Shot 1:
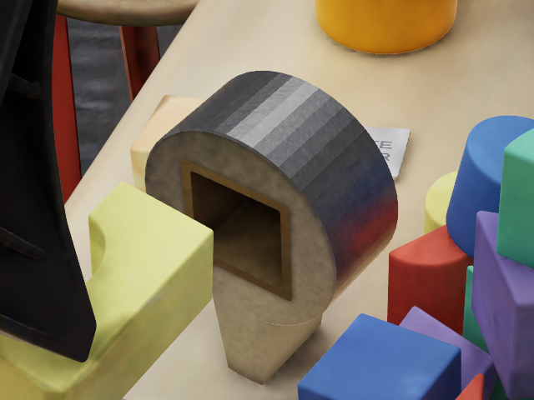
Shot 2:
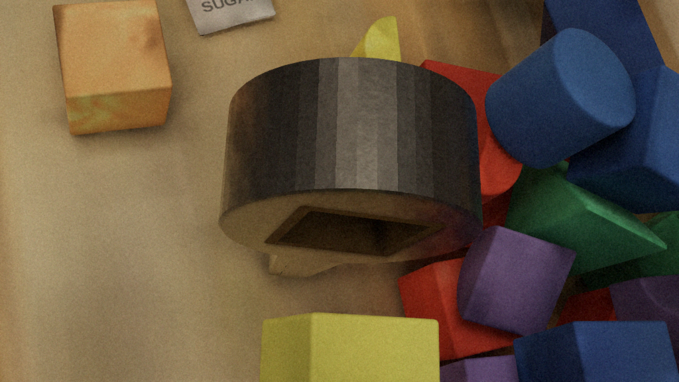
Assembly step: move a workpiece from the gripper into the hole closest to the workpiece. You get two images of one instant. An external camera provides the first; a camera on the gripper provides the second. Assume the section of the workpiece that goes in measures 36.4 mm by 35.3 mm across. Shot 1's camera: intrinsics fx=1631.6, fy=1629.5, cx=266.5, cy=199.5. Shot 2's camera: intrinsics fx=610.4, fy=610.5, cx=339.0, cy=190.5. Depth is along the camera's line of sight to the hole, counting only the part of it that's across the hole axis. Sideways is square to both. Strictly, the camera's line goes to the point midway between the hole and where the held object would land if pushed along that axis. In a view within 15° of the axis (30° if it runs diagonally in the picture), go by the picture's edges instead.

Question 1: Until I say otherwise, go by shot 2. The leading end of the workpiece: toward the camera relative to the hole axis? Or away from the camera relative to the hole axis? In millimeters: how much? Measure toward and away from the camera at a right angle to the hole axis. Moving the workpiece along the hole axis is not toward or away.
toward, 15.5 mm
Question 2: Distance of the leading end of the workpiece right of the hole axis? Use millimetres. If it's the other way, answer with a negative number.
-0.4
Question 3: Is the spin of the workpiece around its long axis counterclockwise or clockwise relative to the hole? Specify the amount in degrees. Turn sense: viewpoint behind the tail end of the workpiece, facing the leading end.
clockwise, 7.1 degrees
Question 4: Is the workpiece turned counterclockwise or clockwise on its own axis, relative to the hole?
clockwise
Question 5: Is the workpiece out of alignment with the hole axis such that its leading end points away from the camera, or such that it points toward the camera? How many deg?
toward, 3.9 degrees
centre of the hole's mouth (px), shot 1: [236, 230]
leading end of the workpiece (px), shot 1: [168, 239]
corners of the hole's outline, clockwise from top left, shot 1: [190, 170], [280, 211], [282, 290], [196, 248]
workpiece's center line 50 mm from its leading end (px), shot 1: [72, 340]
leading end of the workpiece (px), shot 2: [346, 318]
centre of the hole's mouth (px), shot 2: [349, 234]
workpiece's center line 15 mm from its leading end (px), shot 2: [346, 376]
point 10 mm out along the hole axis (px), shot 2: [349, 266]
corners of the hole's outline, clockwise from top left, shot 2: [277, 241], [310, 210], [431, 226], [381, 253]
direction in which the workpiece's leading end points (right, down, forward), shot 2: [0.02, -0.96, 0.27]
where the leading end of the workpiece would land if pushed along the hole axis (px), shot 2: [348, 219]
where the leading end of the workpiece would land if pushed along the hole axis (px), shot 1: [220, 192]
